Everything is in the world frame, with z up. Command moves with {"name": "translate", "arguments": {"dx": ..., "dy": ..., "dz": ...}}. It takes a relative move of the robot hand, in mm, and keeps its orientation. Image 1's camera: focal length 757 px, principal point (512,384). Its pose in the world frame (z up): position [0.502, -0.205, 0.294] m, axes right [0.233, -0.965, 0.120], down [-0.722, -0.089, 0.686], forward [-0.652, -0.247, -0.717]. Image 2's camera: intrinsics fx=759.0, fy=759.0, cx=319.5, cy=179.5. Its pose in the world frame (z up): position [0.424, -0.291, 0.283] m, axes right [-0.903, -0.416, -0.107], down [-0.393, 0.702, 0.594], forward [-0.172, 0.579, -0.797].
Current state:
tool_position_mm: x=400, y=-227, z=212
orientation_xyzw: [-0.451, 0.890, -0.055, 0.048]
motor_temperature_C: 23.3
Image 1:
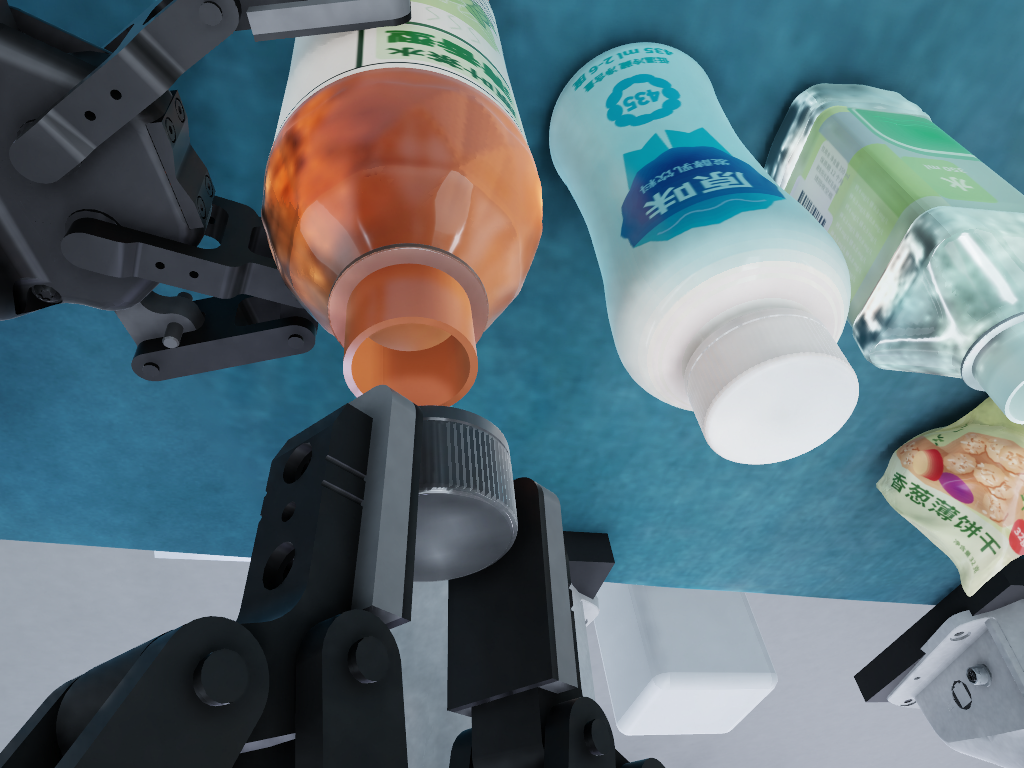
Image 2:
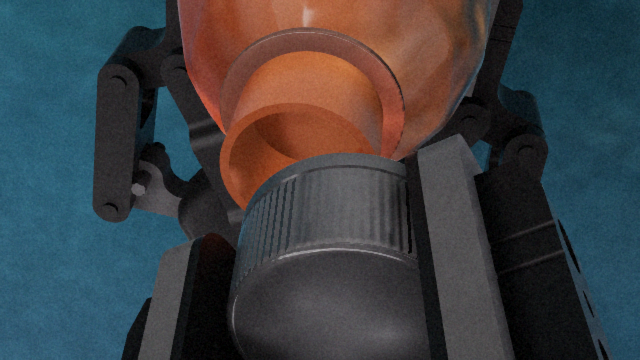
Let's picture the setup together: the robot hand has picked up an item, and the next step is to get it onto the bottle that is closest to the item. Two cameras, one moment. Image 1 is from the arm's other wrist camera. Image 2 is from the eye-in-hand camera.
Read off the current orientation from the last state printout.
[-0.451, 0.890, -0.055, 0.048]

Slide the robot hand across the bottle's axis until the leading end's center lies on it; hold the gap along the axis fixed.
{"name": "translate", "arguments": {"dx": 8, "dy": 4, "dz": 0}}
